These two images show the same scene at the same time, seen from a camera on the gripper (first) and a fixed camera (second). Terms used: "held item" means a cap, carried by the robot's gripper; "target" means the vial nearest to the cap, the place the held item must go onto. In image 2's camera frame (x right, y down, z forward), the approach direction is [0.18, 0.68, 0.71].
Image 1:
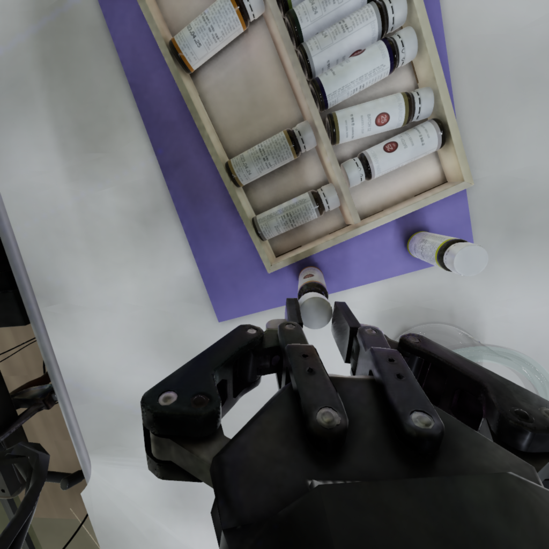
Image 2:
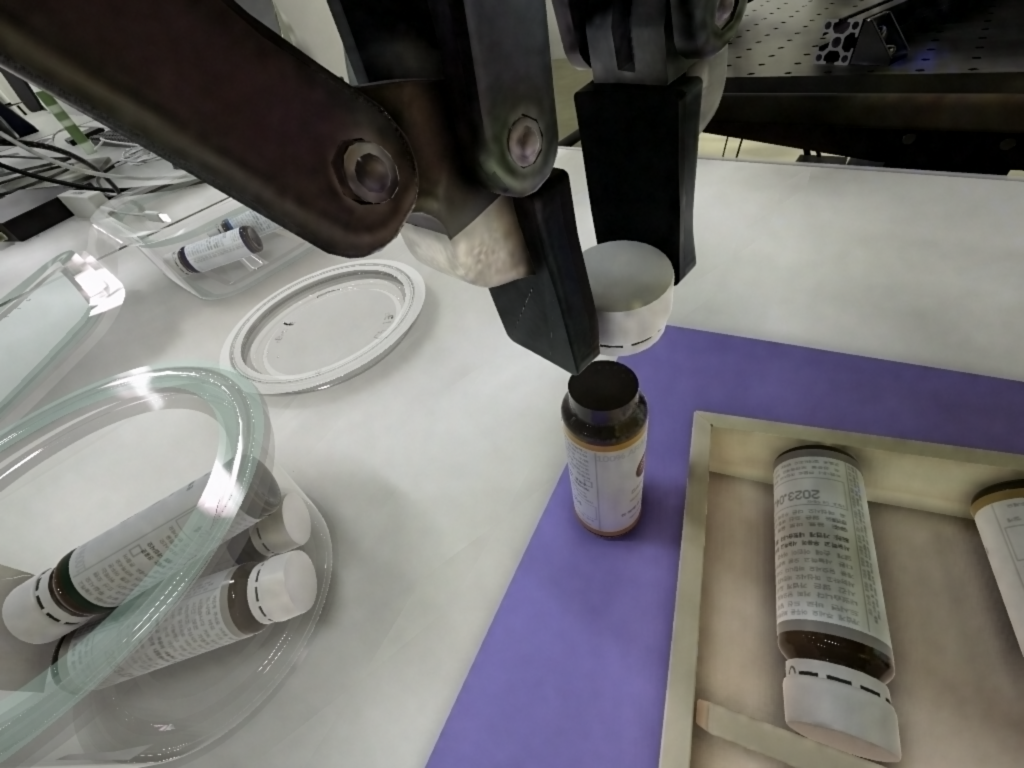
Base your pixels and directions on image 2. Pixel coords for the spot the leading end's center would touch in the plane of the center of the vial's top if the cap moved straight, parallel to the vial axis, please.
(617, 386)

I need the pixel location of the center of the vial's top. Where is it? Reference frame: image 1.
(313, 300)

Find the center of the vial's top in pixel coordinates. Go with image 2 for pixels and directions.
(602, 384)

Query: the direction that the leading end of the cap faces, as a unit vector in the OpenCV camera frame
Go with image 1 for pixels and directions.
[0.00, -0.17, 0.99]

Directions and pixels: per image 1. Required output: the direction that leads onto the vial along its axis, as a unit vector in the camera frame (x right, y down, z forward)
[0.11, -0.25, 0.96]

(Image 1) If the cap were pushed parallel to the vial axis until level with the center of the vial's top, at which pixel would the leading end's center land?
(311, 296)

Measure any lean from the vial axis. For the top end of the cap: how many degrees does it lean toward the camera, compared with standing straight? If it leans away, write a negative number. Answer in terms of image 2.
+8°

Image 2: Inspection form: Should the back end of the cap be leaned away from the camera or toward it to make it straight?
The back end should be leaned 8° away from the camera.

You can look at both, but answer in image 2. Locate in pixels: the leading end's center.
(617, 320)

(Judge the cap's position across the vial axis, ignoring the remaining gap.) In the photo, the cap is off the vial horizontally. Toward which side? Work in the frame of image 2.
The right side

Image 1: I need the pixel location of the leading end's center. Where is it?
(312, 307)

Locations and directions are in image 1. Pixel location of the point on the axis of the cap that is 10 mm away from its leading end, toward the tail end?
(314, 311)

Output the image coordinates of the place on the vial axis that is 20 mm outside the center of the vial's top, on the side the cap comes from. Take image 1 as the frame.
(314, 311)

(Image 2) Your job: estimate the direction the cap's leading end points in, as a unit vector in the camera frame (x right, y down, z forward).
[0.20, 0.57, 0.80]

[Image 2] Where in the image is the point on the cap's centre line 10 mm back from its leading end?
(617, 286)

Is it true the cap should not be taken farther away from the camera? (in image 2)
No

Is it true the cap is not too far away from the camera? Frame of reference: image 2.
Yes

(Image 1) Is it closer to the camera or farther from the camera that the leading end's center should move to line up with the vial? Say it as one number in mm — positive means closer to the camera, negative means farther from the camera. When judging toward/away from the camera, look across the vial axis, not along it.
-3.8

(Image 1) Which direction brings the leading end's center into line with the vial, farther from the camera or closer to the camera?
Farther
